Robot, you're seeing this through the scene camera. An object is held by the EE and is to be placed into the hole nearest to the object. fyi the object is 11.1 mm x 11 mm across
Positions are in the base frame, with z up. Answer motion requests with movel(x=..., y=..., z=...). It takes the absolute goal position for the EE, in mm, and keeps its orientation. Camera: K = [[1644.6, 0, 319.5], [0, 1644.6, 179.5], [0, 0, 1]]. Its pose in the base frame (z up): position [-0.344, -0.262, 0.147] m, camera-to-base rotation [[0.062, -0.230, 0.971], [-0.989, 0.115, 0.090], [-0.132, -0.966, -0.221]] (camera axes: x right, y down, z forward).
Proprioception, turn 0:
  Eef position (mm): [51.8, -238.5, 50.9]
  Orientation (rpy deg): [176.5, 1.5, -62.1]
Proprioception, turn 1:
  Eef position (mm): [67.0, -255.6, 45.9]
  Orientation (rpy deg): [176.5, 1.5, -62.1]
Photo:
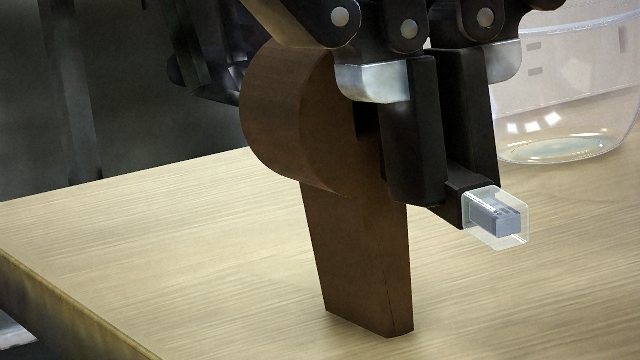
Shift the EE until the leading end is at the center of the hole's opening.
movel(x=70.1, y=-250.7, z=56.7)

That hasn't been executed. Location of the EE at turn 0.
[51.8, -238.5, 50.9]
